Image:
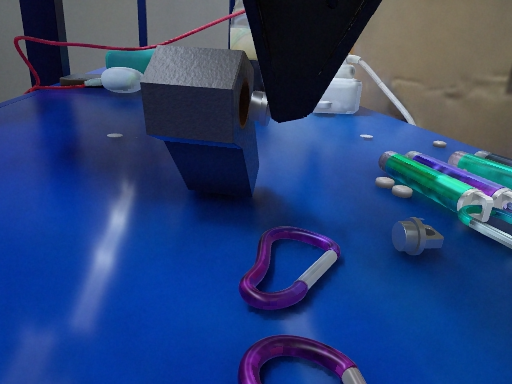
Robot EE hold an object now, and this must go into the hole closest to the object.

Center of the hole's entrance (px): (244, 103)
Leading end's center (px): (251, 105)
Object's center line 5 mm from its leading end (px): (266, 107)
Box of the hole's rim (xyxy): [239, 80, 249, 125]
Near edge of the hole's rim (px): (239, 103)
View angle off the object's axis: 79 deg
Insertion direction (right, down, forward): [-0.98, -0.12, 0.16]
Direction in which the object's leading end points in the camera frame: [-0.97, -0.20, 0.14]
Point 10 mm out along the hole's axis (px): (272, 105)
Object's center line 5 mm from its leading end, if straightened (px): (266, 106)
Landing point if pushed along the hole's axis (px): (243, 104)

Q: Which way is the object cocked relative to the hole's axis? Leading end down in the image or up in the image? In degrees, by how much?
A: Up, 5 deg

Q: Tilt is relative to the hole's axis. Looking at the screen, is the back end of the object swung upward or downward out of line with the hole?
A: downward
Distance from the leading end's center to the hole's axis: 1.7 mm
